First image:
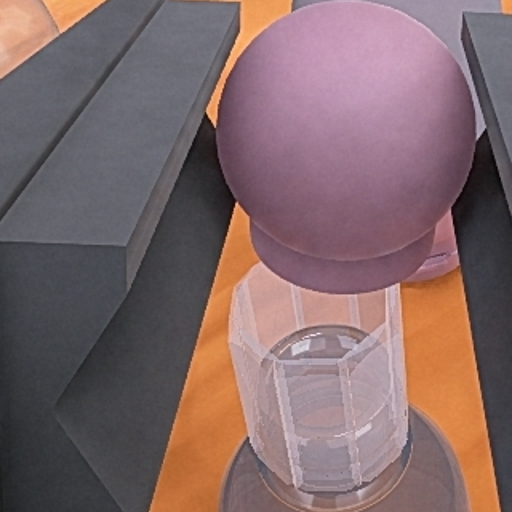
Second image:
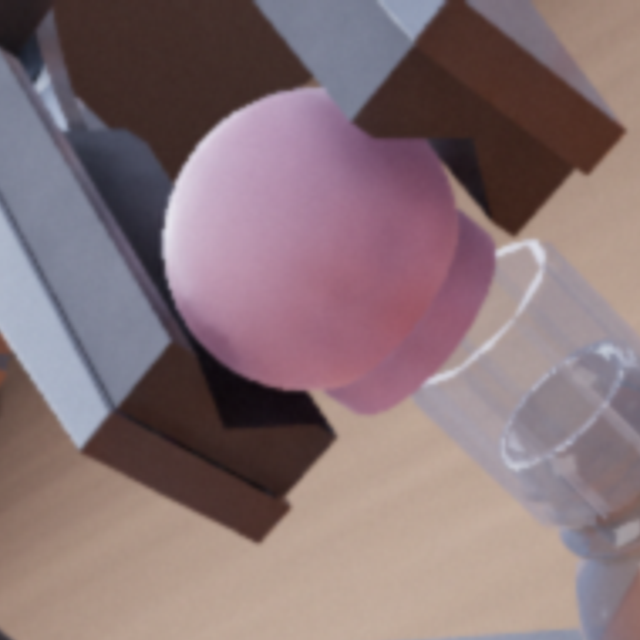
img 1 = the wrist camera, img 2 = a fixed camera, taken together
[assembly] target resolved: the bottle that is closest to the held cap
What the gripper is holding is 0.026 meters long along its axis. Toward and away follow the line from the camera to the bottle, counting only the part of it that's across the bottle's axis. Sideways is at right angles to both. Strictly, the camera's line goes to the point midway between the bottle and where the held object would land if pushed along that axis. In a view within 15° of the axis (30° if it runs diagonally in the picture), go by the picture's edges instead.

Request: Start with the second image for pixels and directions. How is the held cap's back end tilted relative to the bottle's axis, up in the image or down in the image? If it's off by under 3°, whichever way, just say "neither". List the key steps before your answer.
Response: Leading end at [419, 323]
20 mm back along its center line: [248, 196]
If it were straight, that would be at [263, 171]
The difference has a component of 28.1 px down in the image
At about 12.14 px/mm, that's 28.1 / 12.14 = 2.3 mm
Its back end leans asin(2.3 / 20) = 7° that way, so its leading end points up in the image
So: down
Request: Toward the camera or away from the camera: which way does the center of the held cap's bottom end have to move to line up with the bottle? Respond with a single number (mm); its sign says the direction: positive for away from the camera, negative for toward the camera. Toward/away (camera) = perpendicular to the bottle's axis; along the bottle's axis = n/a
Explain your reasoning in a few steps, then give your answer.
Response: The second image: leading end at [419, 323], bottle at [472, 313]
The first image: leading end at [342, 230], bottle at [313, 300]
Let g be the gap along the axis, d the offset away from the second image's camera, and s the offset downward in the second image
s ≈ 3.8 mm
In the second image it looks 2.8 mm out along the axis: 0.93 g + 0.38 d = 2.8
In the first image it looks 6.6 mm out along the axis: 0.66 g - 0.75 d - 0.02 s = 6.6
Solving: g = 4.9 mm, d = -4.6 mm
So: +4.6
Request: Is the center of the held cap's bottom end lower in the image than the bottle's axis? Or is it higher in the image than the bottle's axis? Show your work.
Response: Leading end at [419, 323], bottle at [472, 313]
Gap along the axis ≈ 4.9 mm
Pushed straight on, it lands at [455, 358]
Its miss has a component of 44.1 px down in the image
Scale that way ≈ 11.51 px/mm
Offset = 44.1 / 11.51 = 3.8 mm
So: lower
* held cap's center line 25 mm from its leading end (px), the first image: [351, 24]
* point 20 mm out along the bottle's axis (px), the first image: [293, 155]
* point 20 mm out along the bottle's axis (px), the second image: [323, 165]
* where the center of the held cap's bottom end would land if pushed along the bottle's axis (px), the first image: [345, 262]
